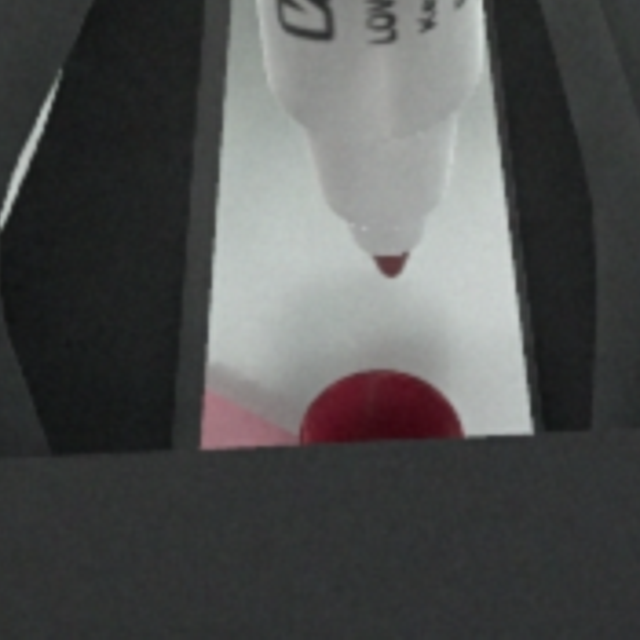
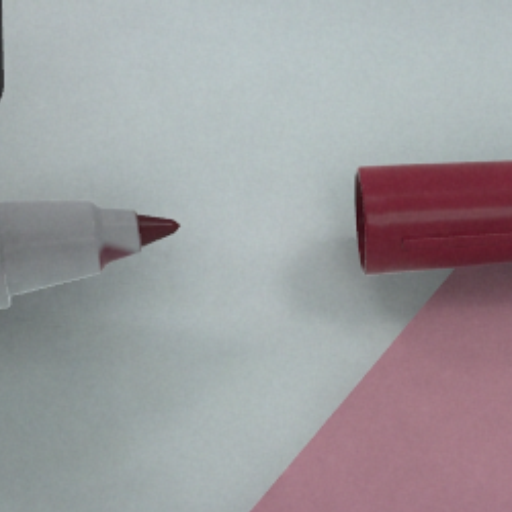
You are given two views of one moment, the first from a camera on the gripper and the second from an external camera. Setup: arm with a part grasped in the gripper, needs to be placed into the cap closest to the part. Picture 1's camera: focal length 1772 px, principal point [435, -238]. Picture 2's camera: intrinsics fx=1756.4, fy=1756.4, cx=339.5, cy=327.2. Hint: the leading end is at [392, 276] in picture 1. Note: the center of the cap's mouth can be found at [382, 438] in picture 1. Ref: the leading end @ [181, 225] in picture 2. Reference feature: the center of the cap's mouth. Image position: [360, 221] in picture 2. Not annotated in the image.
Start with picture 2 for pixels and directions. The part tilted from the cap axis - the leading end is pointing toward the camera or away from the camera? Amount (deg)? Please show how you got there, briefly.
If it were straight, the part would be seen about 91° from end-on
It's seen about 87° from end-on
Its tail end leans 91 - 87 = 4° toward the camera, so its leading end points away from the camera
So: 4° away
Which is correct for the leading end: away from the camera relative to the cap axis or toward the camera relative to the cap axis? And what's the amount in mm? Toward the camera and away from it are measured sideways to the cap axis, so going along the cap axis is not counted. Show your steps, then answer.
Picture 2: leading end at [181, 225], cap at [360, 221]
Picture 1: leading end at [392, 276], cap at [382, 438]
Let g be the gap along the axis, d the offset away from picture 2's camera, and s the offset downward in picture 2
s ≈ -1.0 mm
In picture 2 it looks 25.2 mm out along the axis: 1.0 g + 0.08 d = 25.2
In picture 1 it looks 12.8 mm out along the axis: 0.57 g + 0.67 d + 0.48 s = 12.8
Solving: g = 25.3 mm, d = -1.7 mm
So: 1.7 mm toward
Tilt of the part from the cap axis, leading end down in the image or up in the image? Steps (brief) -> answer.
Leading end at [181, 225]
20 mm back along its center line: [38, 243]
If it were straight, that would be at [38, 234]
The difference has a component of 9.5 px down in the image
At about 7.17 px/mm, that's 9.5 / 7.17 = 1.3 mm
Its tail end leans asin(1.3 / 20) = 4° that way, so its leading end points up in the image
So: Up
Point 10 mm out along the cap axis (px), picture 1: [387, 371]
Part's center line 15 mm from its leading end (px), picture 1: [382, 154]
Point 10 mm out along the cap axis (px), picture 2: [290, 225]
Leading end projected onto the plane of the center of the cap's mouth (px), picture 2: [360, 214]
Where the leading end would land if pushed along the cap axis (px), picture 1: [378, 457]
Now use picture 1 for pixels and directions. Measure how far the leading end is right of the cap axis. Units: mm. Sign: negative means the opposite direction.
-0.2
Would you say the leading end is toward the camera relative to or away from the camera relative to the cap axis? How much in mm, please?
2.0 mm toward
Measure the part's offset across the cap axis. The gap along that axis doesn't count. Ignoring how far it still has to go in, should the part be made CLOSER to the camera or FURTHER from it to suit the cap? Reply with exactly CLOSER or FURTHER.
FURTHER
